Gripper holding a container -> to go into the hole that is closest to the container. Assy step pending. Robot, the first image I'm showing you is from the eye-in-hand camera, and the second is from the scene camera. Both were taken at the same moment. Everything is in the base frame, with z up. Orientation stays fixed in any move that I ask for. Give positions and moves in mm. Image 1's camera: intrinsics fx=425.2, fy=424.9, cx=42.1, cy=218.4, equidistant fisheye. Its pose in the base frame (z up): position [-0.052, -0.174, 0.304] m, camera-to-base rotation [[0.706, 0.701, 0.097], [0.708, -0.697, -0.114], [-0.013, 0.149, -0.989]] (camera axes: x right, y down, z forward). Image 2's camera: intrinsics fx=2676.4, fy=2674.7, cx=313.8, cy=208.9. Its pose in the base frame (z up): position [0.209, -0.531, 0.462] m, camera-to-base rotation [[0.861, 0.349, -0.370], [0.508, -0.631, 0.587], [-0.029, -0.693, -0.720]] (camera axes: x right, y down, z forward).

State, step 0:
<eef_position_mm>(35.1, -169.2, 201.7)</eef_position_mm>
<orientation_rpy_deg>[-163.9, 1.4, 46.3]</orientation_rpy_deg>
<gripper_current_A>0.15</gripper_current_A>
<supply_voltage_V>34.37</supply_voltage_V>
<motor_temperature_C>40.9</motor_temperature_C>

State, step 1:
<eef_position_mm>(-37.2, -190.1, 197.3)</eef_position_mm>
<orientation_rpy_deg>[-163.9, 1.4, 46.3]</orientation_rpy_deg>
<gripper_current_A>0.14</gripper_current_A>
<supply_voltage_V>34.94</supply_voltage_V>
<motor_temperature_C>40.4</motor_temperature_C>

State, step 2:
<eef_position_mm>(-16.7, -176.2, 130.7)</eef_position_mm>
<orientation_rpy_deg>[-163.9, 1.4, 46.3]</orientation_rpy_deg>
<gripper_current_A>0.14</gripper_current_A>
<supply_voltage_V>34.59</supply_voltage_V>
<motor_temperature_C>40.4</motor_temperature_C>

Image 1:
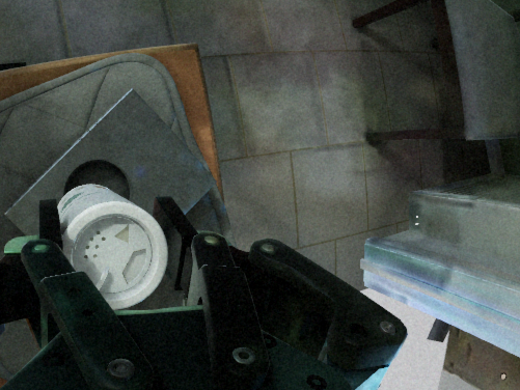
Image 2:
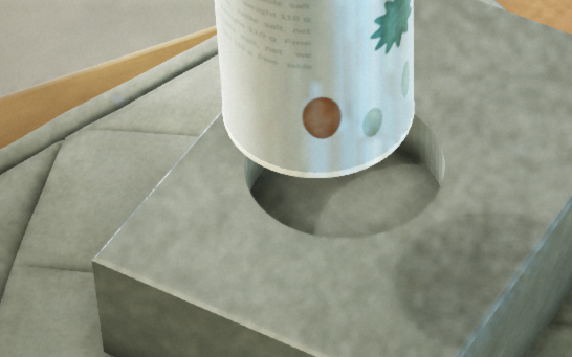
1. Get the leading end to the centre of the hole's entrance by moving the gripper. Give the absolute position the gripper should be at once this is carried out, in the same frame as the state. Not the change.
(-19.0, -162.4, 101.0)
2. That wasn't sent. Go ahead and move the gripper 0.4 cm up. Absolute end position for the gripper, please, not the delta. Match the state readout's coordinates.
(-16.7, -176.2, 134.7)
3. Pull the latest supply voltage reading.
34.59 V
